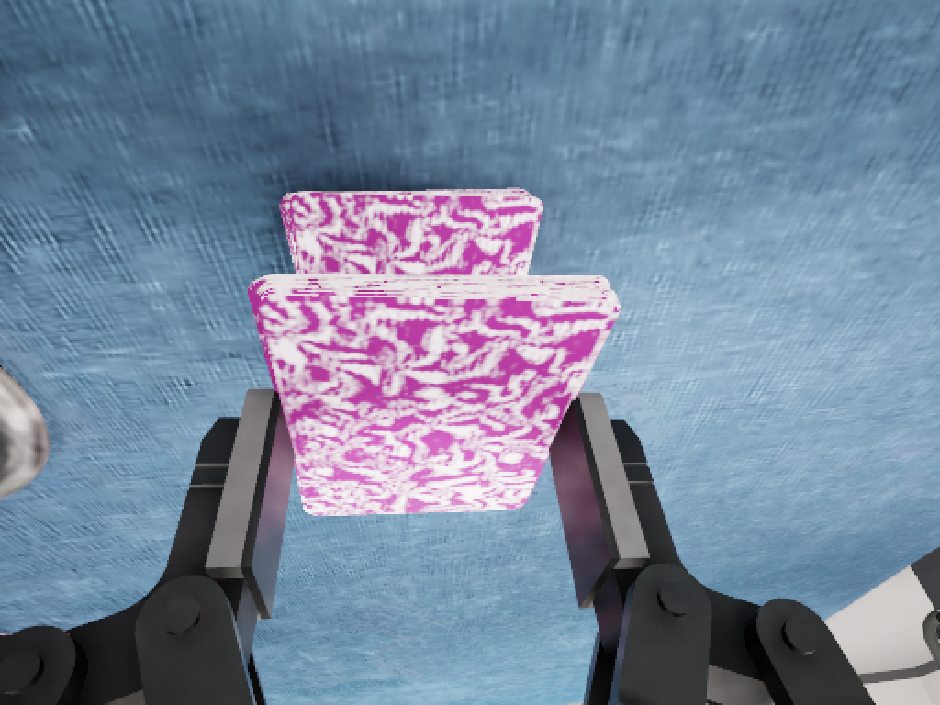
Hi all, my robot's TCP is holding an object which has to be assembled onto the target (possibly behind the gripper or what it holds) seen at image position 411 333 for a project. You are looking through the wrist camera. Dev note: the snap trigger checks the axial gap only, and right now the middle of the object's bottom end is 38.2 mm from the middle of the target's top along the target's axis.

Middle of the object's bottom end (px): [428, 413]
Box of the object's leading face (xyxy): [249, 268, 617, 499]
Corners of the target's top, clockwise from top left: [283, 193], [543, 199], [492, 420], [321, 426]
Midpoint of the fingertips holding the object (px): [428, 426]
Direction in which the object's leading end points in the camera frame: [-0.08, -0.80, 0.59]
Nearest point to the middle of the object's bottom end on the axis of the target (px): [418, 453]
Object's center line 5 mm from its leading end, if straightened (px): [429, 433]
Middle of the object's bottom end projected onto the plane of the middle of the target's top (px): [419, 290]
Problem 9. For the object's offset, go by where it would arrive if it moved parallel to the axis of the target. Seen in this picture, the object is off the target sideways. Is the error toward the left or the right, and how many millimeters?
Toward the right, 2.8 mm
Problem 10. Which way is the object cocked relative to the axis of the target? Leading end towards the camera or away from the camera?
Towards
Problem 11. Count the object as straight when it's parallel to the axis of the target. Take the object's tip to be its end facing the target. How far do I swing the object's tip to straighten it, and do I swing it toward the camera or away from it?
3.6°, away from the camera
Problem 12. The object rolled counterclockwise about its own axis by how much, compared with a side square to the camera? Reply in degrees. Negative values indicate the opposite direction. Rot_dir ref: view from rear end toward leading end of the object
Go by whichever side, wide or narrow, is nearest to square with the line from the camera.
-3.8
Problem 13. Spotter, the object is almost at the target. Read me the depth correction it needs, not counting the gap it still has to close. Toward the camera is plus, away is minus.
-16.4 mm
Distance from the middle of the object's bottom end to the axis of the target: 16.6 mm
